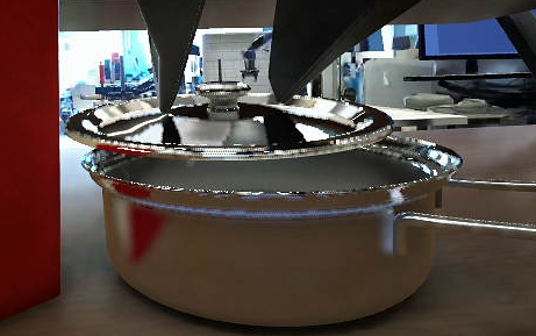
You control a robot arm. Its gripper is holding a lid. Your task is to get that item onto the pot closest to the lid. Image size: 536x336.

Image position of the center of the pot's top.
(256, 147)
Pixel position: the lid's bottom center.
(223, 122)
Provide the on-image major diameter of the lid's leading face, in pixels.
275 px
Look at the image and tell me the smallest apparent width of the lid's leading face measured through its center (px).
56 px
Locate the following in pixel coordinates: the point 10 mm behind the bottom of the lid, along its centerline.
(222, 92)
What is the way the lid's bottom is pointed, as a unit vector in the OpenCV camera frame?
[0.02, 0.98, 0.18]
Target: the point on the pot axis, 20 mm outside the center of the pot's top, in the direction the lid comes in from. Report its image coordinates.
(255, 78)
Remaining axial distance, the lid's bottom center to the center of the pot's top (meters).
0.006 m
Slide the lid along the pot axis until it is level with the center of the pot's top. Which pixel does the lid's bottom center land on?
(223, 141)
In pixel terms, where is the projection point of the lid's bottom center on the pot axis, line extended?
(256, 125)
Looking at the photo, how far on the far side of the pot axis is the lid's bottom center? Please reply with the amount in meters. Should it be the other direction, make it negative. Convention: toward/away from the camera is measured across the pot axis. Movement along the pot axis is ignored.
0.012
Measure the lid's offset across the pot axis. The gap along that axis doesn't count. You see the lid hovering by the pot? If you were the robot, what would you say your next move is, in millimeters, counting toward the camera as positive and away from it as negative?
+12 mm
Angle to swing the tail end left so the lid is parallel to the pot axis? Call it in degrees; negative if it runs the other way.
1
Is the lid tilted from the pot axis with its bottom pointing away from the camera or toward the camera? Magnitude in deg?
away, 6°
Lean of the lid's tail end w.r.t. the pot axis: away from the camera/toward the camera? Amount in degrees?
toward, 6°
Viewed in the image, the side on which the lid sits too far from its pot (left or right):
Left
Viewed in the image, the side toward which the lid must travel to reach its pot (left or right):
Right
